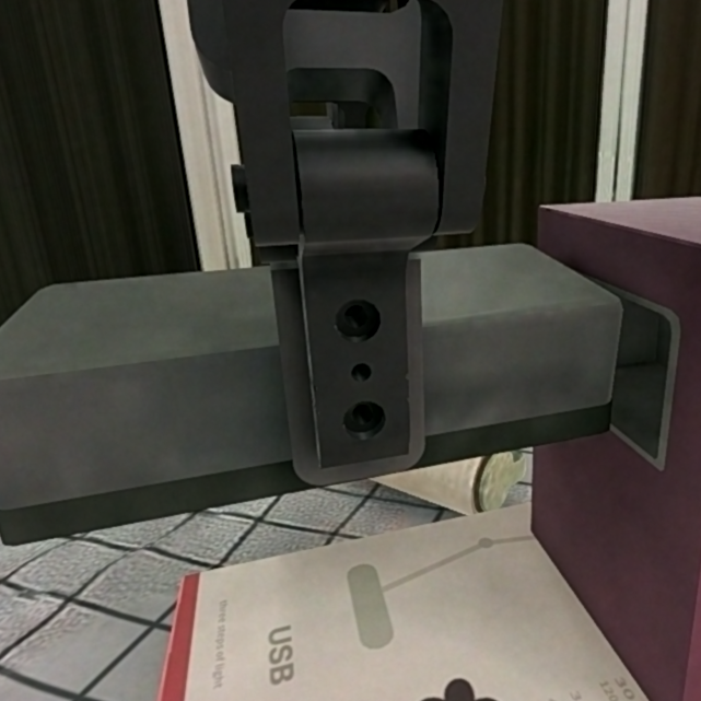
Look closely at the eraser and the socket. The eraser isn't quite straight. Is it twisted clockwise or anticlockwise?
clockwise

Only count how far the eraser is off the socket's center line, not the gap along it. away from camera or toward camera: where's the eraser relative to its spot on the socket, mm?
away from camera, 0.9 mm

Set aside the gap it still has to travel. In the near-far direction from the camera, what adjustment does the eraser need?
Move it nearer the camera.

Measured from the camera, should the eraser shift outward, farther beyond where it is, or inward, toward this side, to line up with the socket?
Inward

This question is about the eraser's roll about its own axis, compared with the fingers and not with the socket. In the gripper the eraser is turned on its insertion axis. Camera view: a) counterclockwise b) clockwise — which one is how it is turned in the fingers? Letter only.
b

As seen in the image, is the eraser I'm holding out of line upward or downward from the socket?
upward

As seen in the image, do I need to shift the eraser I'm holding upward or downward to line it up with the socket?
downward
